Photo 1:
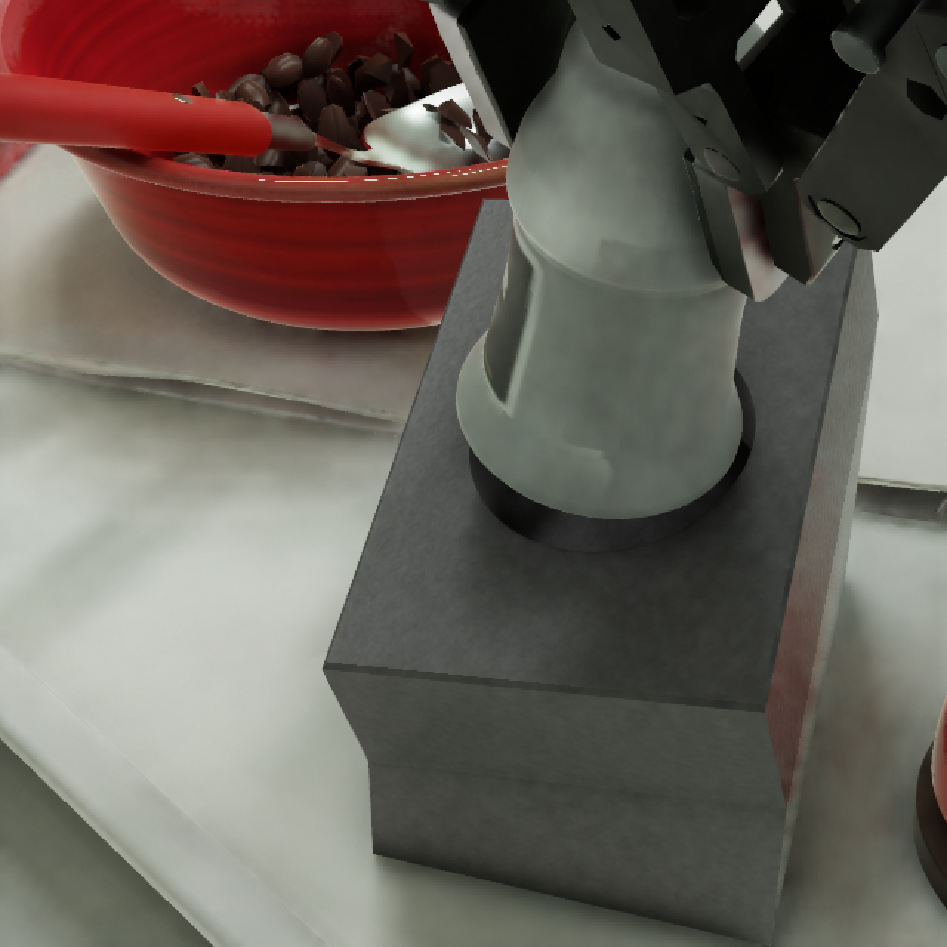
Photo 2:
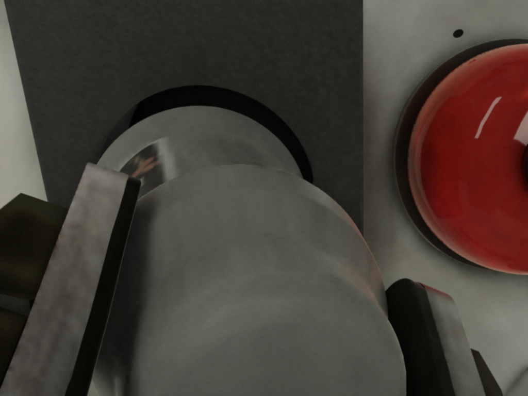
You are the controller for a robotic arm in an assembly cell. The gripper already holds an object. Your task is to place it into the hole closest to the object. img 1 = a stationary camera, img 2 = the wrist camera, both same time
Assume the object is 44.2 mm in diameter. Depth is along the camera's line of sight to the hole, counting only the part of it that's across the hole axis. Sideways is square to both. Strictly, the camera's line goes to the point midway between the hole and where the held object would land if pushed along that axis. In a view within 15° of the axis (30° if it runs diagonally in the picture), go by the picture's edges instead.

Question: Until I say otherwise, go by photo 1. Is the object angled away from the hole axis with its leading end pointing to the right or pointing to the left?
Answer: Left
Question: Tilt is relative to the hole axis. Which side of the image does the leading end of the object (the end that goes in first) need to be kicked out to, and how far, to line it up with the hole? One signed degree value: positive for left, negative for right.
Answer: -19°
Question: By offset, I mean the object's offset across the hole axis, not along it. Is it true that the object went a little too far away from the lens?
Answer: No
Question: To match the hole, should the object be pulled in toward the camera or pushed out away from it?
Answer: Pushed out
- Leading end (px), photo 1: (598, 414)
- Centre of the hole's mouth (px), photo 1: (610, 434)
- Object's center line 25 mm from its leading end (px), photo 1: (622, 295)
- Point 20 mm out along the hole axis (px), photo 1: (587, 350)
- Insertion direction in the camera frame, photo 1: [0.22, 0.62, 0.76]
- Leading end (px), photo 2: (198, 216)
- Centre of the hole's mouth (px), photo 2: (204, 193)
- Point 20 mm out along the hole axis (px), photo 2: (185, 237)
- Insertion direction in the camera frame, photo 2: [0.09, -0.40, 0.91]
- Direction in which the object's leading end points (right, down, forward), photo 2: [-0.20, -0.24, 0.95]
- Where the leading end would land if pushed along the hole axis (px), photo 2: (204, 202)
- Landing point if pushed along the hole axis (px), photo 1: (606, 443)
